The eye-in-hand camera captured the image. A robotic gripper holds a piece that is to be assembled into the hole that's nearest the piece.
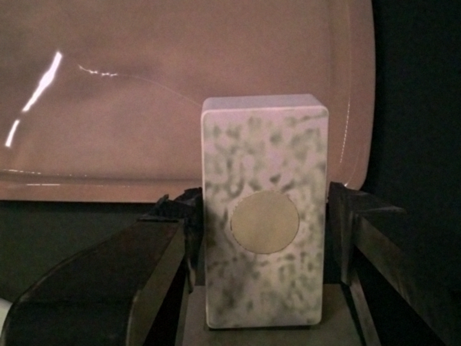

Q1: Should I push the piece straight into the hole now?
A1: Yes. It's lined up and straight, so slide it straight in.

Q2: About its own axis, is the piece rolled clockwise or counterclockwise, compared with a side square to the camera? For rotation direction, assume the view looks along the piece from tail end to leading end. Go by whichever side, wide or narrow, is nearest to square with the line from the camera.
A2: Counterclockwise
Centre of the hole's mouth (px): (260, 310)
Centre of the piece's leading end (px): (261, 308)
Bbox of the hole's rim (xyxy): [203, 291, 321, 331]
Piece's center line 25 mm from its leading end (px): (260, 241)
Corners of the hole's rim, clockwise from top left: (206, 293), (311, 291), (321, 329), (203, 331)
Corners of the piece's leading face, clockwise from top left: (208, 293), (309, 290), (320, 325), (207, 329)
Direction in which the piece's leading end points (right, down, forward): [0.03, 0.95, 0.31]

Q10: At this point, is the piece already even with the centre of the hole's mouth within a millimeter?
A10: Yes
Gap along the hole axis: 0 mm
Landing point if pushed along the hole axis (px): (261, 309)
